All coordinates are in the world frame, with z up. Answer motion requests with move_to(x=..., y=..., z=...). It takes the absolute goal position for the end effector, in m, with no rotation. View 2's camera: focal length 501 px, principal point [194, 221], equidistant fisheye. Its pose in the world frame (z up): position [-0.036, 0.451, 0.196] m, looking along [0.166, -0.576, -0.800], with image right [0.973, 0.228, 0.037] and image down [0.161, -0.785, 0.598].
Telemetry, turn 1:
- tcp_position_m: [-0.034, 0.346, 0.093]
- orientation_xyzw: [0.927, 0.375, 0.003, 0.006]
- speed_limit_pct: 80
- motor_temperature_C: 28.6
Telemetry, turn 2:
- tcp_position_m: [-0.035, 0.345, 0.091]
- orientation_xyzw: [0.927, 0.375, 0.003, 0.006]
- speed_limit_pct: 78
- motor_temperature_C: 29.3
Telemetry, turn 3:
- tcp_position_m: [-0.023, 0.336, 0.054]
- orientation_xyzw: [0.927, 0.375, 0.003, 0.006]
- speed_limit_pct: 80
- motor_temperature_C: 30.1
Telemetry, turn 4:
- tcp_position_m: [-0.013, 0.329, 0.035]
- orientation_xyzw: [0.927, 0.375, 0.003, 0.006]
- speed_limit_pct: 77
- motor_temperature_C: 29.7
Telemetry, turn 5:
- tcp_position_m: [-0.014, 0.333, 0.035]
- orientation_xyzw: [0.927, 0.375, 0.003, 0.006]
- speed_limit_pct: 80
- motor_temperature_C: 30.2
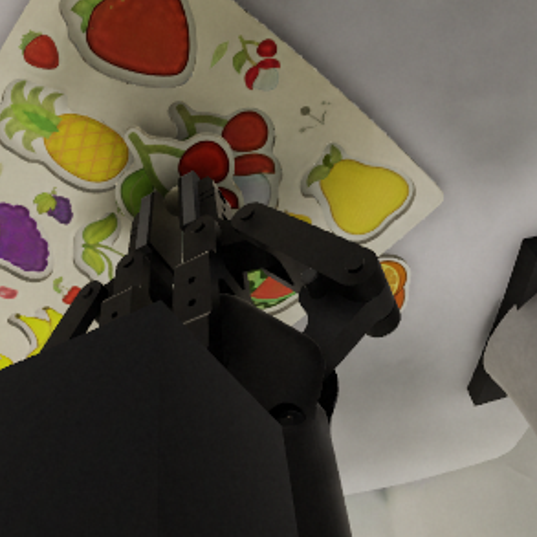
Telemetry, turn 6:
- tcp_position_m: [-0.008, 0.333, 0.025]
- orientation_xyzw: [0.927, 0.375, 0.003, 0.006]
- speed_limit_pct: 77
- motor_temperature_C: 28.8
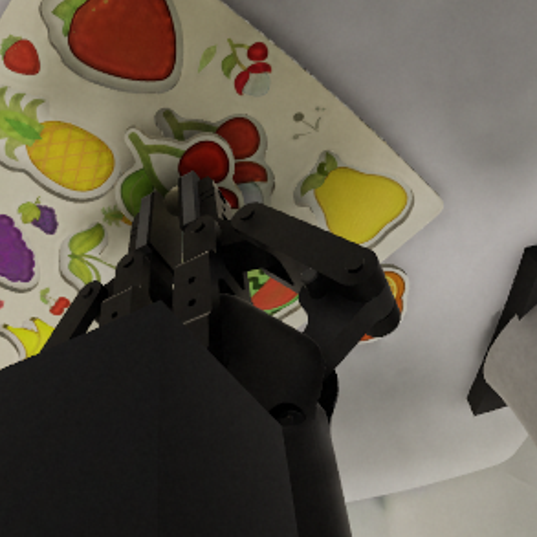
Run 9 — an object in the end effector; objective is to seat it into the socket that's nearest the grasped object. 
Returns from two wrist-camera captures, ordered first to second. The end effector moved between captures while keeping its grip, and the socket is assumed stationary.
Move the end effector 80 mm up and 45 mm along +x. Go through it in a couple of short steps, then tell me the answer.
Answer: Now at [-0.008, 0.333, 0.025]
Move by [0.045, 0.000, 0.080]
x: -0.008 + 0.045 = 0.037
y: 0.333 + 0.000 = 0.333
z: 0.025 + 0.080 = 0.105
=> move_to(x=0.037, y=0.333, z=0.105)
